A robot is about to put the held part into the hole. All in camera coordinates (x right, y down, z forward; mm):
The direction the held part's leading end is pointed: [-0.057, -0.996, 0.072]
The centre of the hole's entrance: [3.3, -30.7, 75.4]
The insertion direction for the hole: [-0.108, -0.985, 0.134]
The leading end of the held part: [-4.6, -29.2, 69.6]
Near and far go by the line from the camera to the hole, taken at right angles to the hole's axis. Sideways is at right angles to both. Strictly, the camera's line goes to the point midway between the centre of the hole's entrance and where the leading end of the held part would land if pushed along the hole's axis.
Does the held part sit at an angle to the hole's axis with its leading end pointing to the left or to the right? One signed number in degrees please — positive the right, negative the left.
3

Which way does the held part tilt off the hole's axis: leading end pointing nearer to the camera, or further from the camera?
nearer

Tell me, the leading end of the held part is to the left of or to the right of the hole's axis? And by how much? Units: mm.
left, 7.8 mm

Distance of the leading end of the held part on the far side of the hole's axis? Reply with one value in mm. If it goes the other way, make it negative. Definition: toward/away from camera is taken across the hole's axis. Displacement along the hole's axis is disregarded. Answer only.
-5.9
